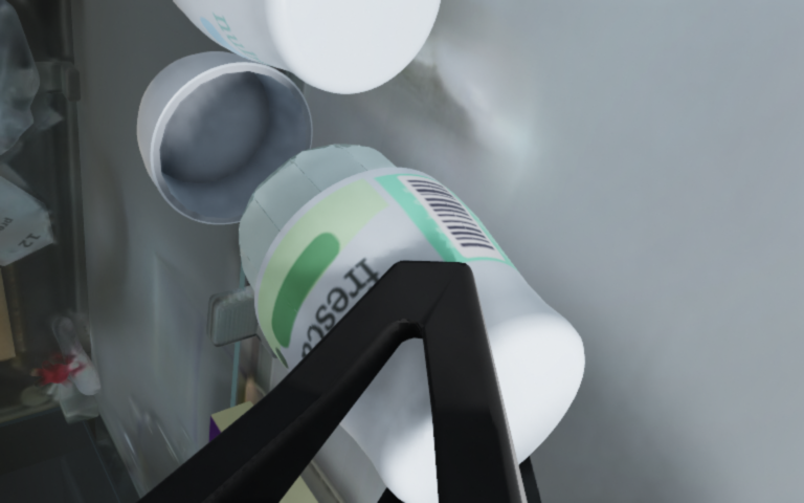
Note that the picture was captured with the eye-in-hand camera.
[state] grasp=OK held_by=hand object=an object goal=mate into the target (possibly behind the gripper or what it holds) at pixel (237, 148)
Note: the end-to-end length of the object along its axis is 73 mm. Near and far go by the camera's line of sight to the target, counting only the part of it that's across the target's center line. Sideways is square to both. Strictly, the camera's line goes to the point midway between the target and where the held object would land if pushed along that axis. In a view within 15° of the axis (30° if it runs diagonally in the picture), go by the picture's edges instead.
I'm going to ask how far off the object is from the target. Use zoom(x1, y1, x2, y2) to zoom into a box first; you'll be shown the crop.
zoom(0, 0, 460, 460)
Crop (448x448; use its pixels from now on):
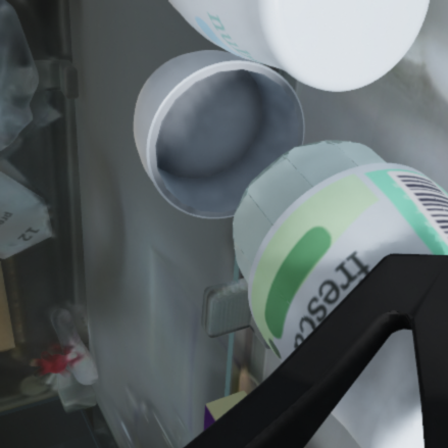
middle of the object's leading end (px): (314, 216)
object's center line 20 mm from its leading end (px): (351, 259)
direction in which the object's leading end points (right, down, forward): [-0.53, -0.55, 0.65]
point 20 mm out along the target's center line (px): (261, 171)
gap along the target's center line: 52 mm
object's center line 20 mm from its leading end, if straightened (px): (357, 255)

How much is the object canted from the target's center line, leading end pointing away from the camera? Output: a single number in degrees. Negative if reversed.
1

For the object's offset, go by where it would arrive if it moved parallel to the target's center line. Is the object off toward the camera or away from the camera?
toward the camera

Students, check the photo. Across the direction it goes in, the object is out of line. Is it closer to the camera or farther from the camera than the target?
Closer

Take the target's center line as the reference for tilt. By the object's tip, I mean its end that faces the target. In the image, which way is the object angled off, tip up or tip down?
Tip up
